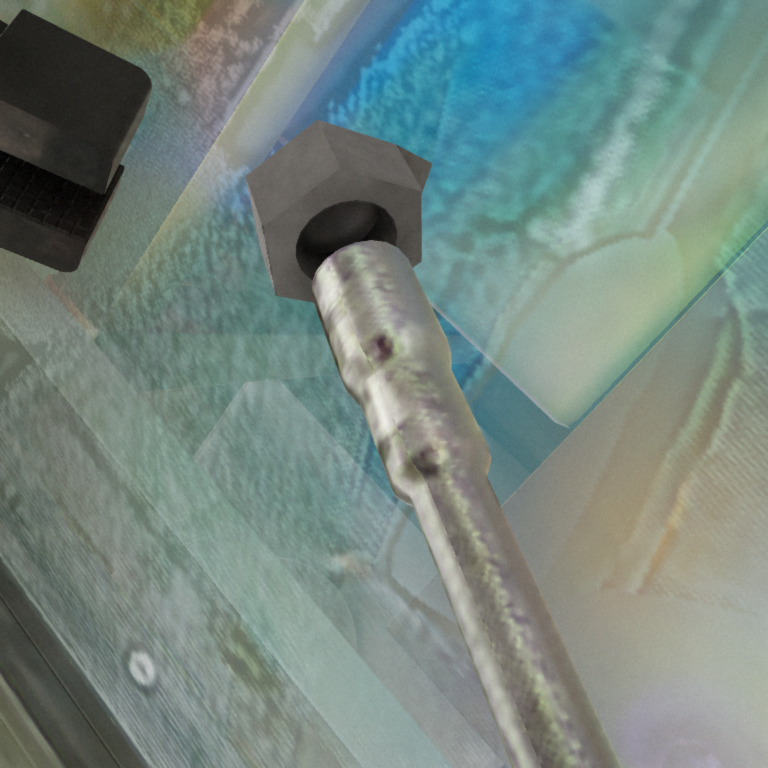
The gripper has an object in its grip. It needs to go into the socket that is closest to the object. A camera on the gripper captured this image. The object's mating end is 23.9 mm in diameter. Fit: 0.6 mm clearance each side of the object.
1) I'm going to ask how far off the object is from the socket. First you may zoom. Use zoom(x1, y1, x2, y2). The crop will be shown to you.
zoom(110, 50, 580, 520)
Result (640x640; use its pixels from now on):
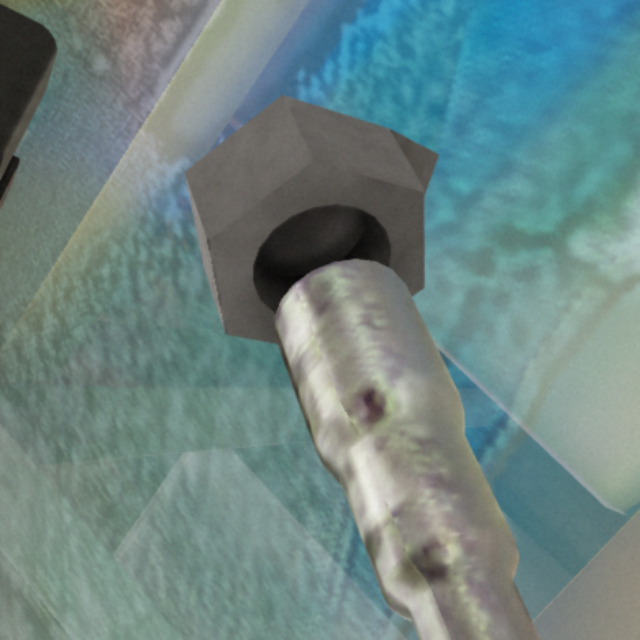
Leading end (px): (341, 313)
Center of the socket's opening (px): (323, 265)
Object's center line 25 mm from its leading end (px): (384, 417)
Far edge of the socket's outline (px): (344, 313)
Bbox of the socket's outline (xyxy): [253, 205, 390, 320]
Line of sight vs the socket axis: 41.0°
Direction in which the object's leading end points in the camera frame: [-0.29, -0.73, 0.62]
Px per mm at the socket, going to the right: 5.7
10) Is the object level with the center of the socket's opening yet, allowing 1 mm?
No
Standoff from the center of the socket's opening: 11.1 mm
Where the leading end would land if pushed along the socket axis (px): (323, 273)
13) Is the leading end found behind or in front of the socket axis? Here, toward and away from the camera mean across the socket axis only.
Behind
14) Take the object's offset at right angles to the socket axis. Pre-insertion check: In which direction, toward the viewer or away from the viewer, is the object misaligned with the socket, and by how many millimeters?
Away from the viewer, 1.8 mm
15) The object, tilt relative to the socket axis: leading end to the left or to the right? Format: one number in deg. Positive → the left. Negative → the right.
-0.7
